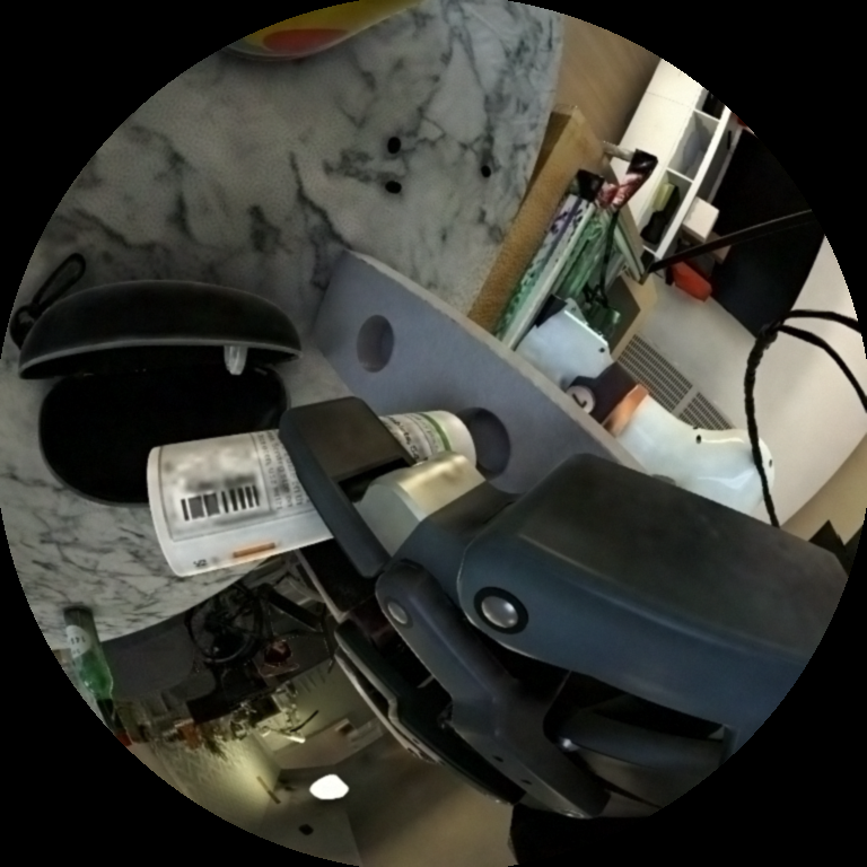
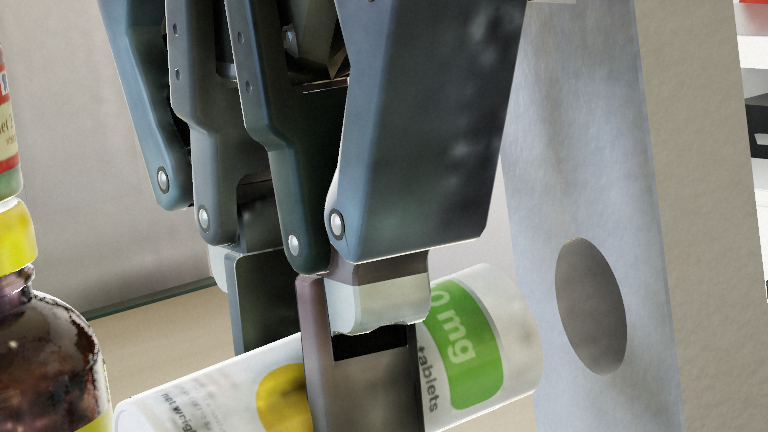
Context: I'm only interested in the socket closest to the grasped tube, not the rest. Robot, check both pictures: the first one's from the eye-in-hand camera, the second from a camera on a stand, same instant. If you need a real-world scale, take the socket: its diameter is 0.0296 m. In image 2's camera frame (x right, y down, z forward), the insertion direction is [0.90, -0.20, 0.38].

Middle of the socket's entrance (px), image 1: (475, 445)
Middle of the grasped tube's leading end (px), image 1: (442, 453)
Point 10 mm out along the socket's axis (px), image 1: (460, 450)
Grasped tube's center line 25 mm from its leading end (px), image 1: (378, 468)
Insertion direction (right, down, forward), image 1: [0.64, -0.13, 0.76]
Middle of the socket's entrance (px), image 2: (590, 306)
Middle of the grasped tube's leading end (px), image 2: (503, 329)
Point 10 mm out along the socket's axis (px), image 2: (547, 317)
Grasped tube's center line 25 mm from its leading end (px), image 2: (400, 370)
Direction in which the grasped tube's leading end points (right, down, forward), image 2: [0.85, -0.31, 0.44]
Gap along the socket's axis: 20.3 mm
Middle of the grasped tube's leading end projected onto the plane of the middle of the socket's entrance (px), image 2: (589, 308)
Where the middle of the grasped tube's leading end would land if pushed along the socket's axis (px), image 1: (475, 444)

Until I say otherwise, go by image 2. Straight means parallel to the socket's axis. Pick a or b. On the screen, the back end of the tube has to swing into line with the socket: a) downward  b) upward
b

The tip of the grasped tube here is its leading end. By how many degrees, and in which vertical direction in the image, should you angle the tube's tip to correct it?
6.8° down

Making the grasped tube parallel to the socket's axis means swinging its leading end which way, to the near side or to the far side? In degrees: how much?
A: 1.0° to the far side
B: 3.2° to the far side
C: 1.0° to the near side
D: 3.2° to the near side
D

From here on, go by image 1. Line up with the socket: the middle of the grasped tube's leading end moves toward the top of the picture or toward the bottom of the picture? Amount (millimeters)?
0.5 mm down
